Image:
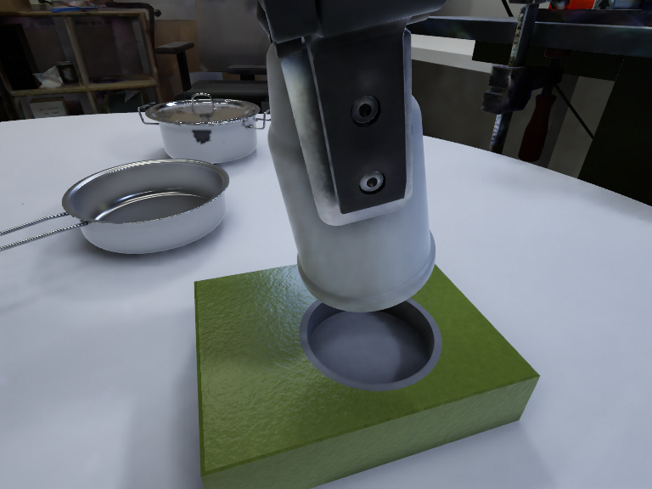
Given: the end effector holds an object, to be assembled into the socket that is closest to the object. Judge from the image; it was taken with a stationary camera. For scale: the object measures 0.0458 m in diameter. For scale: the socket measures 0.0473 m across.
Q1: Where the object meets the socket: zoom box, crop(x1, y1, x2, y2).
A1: crop(260, 160, 510, 410)
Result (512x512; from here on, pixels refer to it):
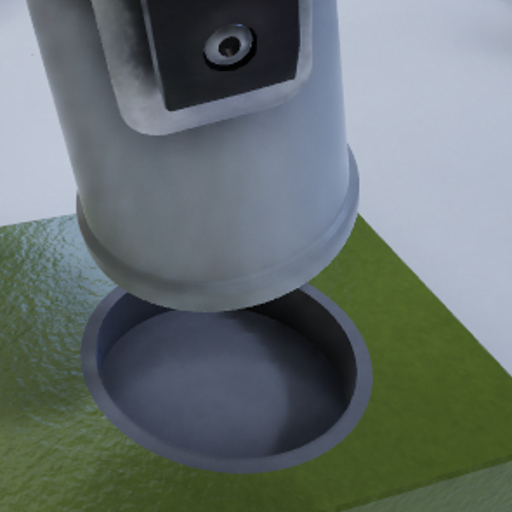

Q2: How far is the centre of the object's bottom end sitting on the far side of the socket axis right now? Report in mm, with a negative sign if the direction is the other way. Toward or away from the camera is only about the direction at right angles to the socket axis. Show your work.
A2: Leading end at (216, 200), socket at (224, 349)
Gap along the axis ≈ 30.3 mm
Pushed straight in, it lands at (205, 333)
Its miss has a component of 13.4 px farther from the camera
Scale that way ≈ 3.86 px/mm
Offset = 13.4 / 3.86 = 3.5 mm
Final answer: 3.5

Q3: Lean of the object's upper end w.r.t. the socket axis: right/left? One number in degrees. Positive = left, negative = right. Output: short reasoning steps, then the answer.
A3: Leading end at (216, 200)
10 mm back along its center line: (208, 157)
If it were straight, that would be at (220, 149)
The difference has a component of 10.6 px left
At about 6.33 px/mm, that's 10.6 / 6.33 = 1.7 mm
Its upper end leans asin(1.7 / 10) = 10° that way, so its leading end points right
Final answer: 10

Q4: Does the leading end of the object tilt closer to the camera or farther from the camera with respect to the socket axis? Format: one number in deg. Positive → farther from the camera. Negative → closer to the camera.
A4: 13

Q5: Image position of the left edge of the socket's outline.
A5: (97, 334)

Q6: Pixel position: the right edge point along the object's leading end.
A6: (358, 198)

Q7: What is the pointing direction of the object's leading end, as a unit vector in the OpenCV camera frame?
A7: [0.19, 0.70, 0.69]

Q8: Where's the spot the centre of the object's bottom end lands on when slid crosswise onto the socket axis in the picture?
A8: (238, 214)

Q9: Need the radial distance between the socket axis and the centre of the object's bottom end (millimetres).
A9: 5.1 mm
